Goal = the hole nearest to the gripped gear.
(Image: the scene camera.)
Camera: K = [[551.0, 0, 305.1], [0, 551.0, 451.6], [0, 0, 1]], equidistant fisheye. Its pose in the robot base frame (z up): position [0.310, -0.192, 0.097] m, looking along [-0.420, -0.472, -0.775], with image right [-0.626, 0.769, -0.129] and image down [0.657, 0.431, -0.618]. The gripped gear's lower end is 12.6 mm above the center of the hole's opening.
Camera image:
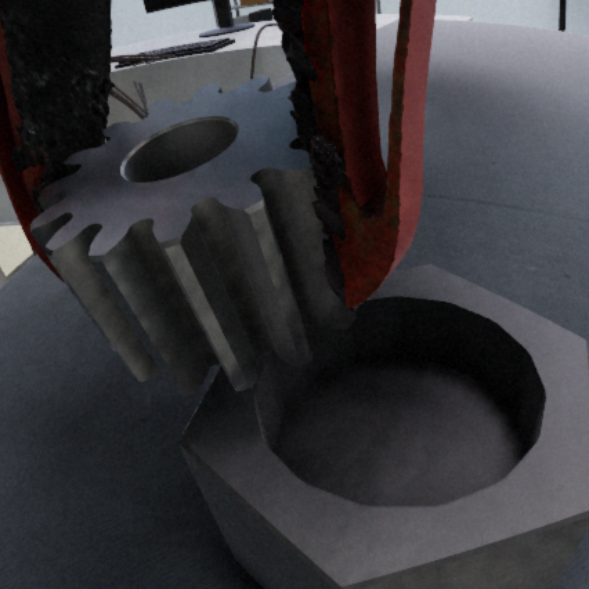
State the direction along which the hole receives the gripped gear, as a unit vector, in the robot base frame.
[0.00, 0.00, -1.00]
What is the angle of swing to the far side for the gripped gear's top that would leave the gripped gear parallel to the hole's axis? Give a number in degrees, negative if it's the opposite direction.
8
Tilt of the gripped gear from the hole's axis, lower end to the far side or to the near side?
Far side
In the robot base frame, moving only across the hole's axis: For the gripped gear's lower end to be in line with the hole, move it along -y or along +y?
+y
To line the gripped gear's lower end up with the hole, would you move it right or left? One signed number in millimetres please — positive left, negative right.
-22.5
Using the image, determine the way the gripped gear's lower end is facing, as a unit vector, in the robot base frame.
[-0.16, -0.04, -0.99]
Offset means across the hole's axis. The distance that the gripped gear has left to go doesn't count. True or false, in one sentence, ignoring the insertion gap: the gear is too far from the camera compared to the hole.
True, it is too far from the camera.
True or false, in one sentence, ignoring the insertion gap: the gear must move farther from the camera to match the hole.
False, it must not move farther from the camera.
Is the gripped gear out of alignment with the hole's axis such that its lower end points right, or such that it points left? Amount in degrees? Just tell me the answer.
5° right
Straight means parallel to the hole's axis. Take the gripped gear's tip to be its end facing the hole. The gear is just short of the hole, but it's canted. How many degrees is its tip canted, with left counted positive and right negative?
-5°
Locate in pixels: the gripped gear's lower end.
[235, 285]
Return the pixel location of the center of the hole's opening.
[400, 382]
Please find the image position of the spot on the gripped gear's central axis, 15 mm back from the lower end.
[204, 208]
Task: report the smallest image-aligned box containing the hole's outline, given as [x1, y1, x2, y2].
[256, 296, 543, 506]
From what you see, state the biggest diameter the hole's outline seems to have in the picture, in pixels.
288
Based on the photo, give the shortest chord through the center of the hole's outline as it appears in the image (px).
209
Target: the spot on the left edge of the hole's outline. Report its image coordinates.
[253, 404]
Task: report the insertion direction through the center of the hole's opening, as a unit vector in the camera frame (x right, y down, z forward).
[0.13, 0.62, 0.78]
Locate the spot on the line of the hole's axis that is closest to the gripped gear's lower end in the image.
[399, 316]
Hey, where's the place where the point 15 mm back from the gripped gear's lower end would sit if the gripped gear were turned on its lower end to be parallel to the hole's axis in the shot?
[214, 199]
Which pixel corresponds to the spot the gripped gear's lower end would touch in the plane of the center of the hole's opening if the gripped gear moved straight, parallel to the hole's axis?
[251, 345]
